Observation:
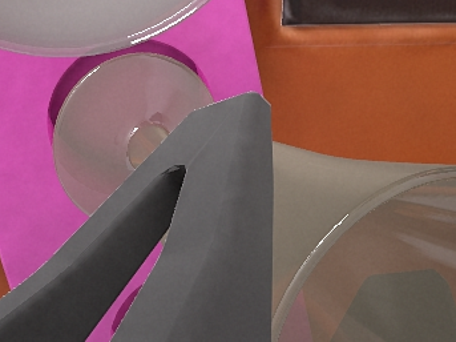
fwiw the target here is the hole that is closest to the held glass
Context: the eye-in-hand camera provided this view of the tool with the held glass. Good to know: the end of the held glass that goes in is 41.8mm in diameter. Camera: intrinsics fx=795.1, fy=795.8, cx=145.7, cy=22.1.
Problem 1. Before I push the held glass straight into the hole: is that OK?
Not yet. Tilt the held glass's rear end 15° left and 4° to the far side, pivoting on its leading end. Then guide it straight in.
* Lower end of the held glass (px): (137, 139)
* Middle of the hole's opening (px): (132, 119)
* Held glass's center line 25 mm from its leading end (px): (178, 166)
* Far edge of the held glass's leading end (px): (163, 216)
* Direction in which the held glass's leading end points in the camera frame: [-0.36, -0.09, 0.93]
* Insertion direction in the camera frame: [-0.13, -0.25, 0.96]
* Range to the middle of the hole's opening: 20.3 cm
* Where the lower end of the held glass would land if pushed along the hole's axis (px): (130, 119)
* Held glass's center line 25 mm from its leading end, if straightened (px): (152, 186)
